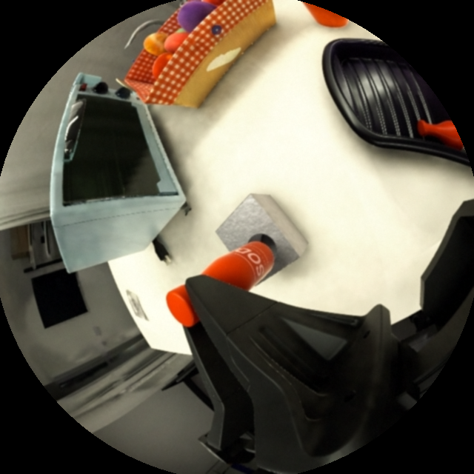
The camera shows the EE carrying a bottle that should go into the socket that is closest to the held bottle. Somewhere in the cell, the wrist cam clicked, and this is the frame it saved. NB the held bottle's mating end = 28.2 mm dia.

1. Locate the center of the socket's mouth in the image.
x=261, y=249

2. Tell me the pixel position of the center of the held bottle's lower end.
x=258, y=258

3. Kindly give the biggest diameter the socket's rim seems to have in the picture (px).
33 px

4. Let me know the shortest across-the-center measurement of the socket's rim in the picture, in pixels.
29 px

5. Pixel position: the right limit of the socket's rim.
x=277, y=252

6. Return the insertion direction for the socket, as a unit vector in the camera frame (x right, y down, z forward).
[0.53, -0.20, 0.83]

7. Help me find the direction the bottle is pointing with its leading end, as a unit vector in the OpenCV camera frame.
[0.53, -0.20, 0.82]

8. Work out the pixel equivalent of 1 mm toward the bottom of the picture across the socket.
1.0

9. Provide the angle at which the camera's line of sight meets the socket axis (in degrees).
29°

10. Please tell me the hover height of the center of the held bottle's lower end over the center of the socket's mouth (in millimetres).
20.3 mm

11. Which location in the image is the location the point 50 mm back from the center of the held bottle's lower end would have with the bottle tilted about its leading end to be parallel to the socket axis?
x=220, y=284

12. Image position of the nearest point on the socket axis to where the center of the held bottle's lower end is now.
x=251, y=256

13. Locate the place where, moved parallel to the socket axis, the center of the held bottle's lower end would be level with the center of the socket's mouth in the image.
x=267, y=251

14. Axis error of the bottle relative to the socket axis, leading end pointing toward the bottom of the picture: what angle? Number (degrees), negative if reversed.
0

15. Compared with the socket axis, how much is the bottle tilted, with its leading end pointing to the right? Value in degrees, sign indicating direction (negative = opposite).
0

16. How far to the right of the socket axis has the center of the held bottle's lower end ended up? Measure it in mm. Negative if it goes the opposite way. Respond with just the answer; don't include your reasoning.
6.4

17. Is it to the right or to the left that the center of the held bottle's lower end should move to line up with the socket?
left

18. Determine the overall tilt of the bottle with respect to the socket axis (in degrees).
1°
